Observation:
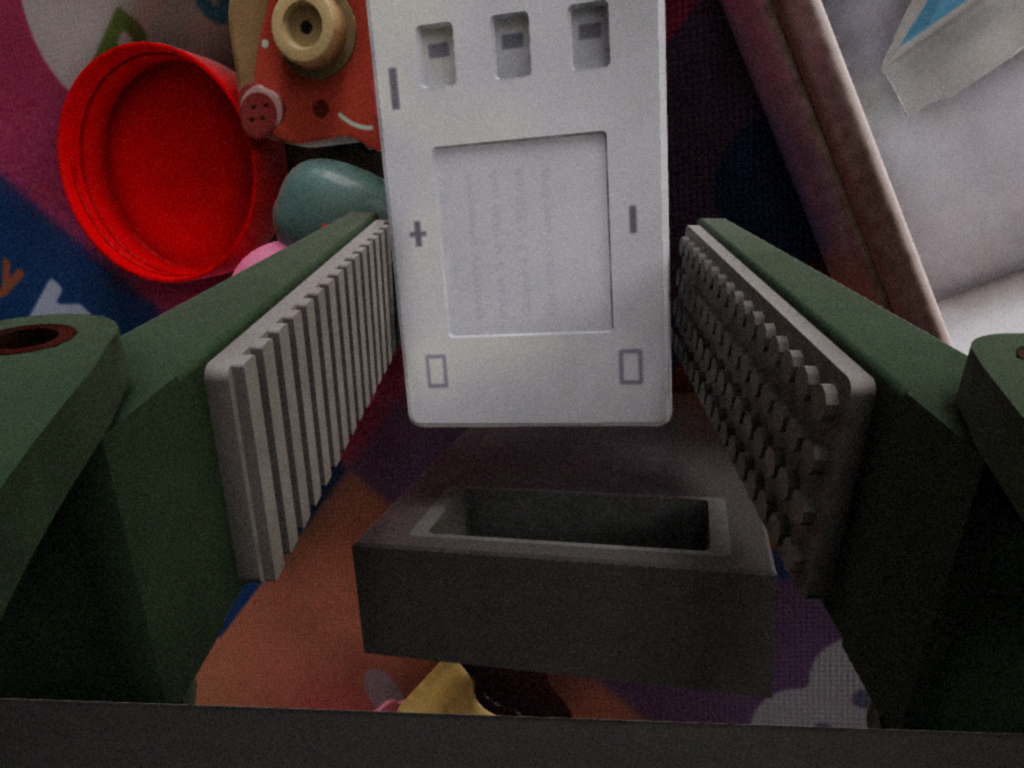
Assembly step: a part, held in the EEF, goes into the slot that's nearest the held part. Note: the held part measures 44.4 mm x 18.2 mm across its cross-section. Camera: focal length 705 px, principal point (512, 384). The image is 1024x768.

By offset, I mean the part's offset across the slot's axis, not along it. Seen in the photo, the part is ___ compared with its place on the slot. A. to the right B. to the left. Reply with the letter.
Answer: B
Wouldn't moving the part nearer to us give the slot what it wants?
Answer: Yes
